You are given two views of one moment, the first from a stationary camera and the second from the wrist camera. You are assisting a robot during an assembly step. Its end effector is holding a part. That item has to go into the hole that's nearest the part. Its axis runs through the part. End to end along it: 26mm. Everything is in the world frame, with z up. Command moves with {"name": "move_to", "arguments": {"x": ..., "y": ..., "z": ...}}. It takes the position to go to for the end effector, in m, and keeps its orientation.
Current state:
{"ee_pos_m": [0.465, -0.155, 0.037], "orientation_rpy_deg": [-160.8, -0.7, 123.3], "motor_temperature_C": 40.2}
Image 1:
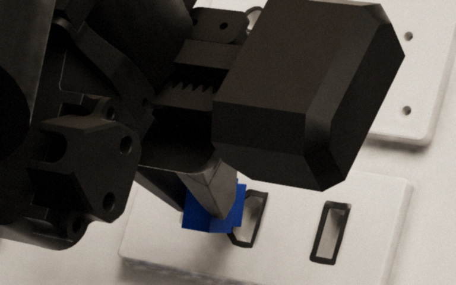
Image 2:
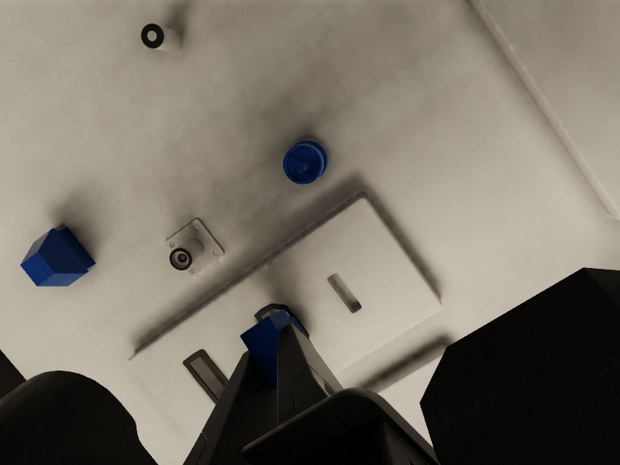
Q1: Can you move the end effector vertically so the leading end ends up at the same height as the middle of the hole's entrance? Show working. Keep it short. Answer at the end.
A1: Now at [0.465, -0.155, 0.037]
Move by [0.000, 0.000, -0.005]
x: 0.465 + 0.000 = 0.465
y: -0.155 + 0.000 = -0.155
z: 0.037 - 0.005 = 0.032
=> {"name": "move_to", "arguments": {"x": 0.465, "y": -0.155, "z": 0.032}}

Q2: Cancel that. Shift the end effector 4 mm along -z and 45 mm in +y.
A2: {"name": "move_to", "arguments": {"x": 0.465, "y": -0.110, "z": 0.033}}
